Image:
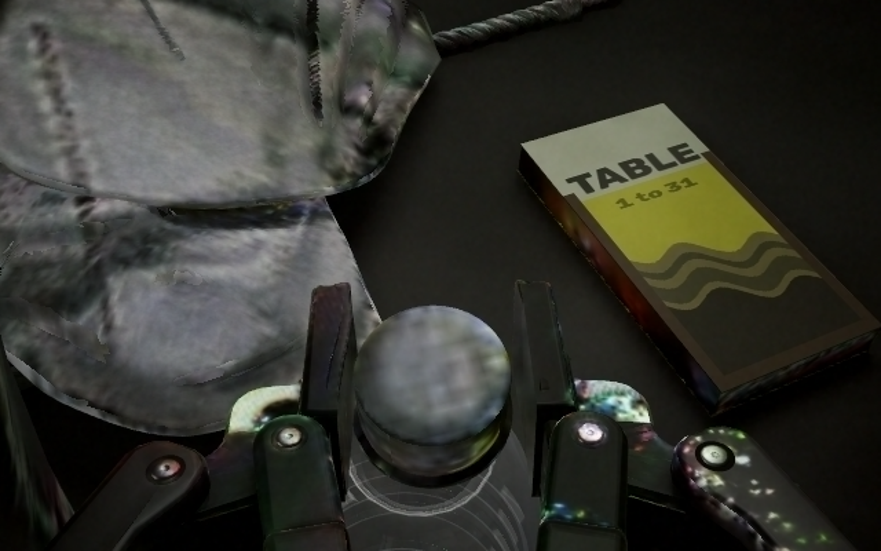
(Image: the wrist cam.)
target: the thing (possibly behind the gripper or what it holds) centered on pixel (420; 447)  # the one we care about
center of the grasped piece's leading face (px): (432, 413)
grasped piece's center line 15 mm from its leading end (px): (431, 379)
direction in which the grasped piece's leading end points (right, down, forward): [0.00, 0.54, 0.84]
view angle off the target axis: 33 degrees
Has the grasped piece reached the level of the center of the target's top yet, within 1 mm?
no
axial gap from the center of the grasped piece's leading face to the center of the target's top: 18 mm
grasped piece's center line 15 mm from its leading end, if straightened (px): (436, 368)
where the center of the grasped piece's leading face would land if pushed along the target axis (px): (428, 461)
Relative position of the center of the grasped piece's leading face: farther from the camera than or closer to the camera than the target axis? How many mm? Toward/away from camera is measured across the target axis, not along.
closer, 3 mm
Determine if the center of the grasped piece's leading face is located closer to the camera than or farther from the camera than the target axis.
closer
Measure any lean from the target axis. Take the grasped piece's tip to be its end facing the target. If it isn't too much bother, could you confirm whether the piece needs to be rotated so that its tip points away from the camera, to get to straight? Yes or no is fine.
No
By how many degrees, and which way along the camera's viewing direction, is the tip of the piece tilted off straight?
10° away from the camera
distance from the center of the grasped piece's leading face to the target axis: 4 mm
